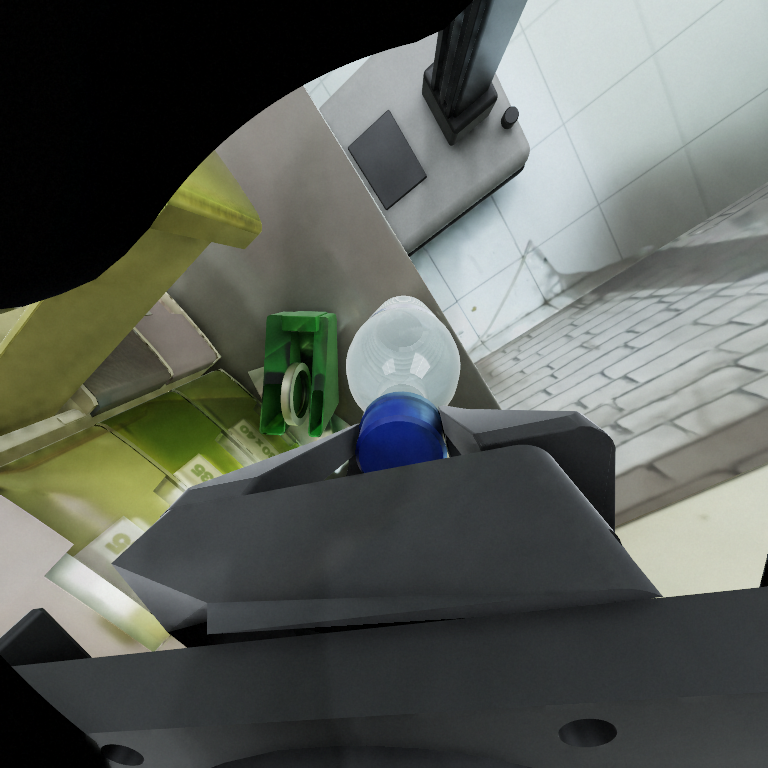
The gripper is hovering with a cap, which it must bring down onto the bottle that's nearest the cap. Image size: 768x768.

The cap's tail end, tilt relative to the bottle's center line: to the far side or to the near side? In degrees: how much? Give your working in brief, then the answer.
Leading end at (401, 429)
20 mm back along its center line: (400, 458)
If it were straight, that would be at (401, 456)
The difference has a component of 1.7 px to the far side
At about 2.39 px/mm, that's 1.7 / 2.39 = 0.7 mm
Its tail end leans asin(0.7 / 20) = 2° that way, so its leading end points to the near side
Answer: 2° to the far side
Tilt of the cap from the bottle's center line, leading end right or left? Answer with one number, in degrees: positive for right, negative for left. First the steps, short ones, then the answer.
Leading end at (401, 429)
20 mm back along its center line: (400, 458)
If it were straight, that would be at (401, 456)
The difference has a component of 0.8 px left
At about 2.79 px/mm, that's 0.8 / 2.79 = 0.3 mm
Its tail end leans asin(0.3 / 20) = 1° that way, so its leading end points right
Answer: 1
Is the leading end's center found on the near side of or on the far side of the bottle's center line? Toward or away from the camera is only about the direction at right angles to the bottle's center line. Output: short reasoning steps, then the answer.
Leading end at (401, 429), bottle at (401, 407)
Gap along the axis ≈ 30.1 mm
Pushed straight on, it lands at (402, 402)
Its miss has a component of 5.5 px to the near side
Scale that way ≈ 1.75 px/mm
Offset = 5.5 / 1.75 = 3.1 mm
Answer: Near side
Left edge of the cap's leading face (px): (360, 428)
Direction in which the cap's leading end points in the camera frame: [0.08, -0.37, 0.93]
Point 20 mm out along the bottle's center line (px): (401, 425)
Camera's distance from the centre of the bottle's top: 15.2 cm
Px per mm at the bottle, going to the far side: 1.7
